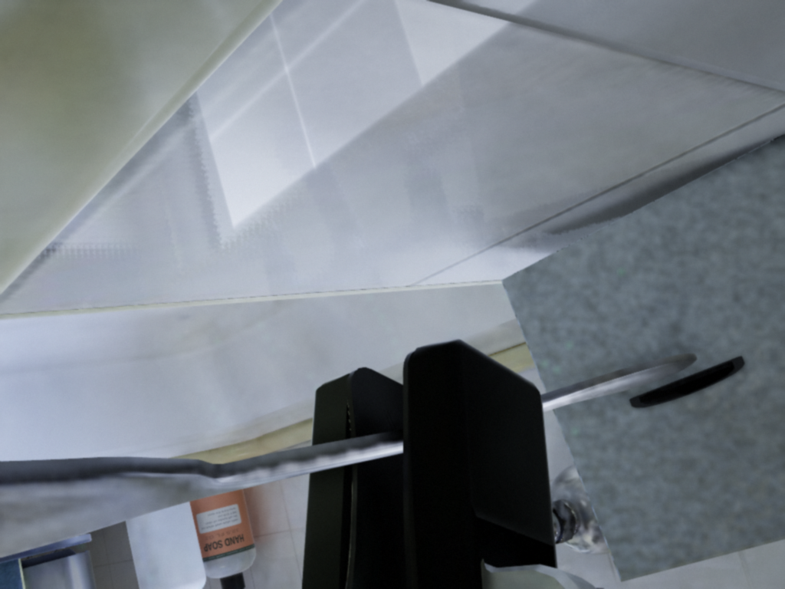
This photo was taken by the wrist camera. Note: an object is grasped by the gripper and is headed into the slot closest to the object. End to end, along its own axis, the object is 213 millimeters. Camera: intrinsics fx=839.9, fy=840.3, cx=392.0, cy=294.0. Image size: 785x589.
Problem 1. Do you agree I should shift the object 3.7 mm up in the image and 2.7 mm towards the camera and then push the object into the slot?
Not yet. That move goes the wrong way. Move the object 3.7 mm down in the image and 2.7 mm towards the camera. Then guide it straight in.
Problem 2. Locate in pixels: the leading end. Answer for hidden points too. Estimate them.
(667, 373)
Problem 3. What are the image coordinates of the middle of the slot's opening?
(686, 386)
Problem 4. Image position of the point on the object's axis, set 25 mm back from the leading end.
(626, 379)
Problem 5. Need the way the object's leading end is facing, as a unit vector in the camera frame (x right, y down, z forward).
[0.59, 0.02, 0.81]
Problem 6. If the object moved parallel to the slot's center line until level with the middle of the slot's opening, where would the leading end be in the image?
(669, 372)
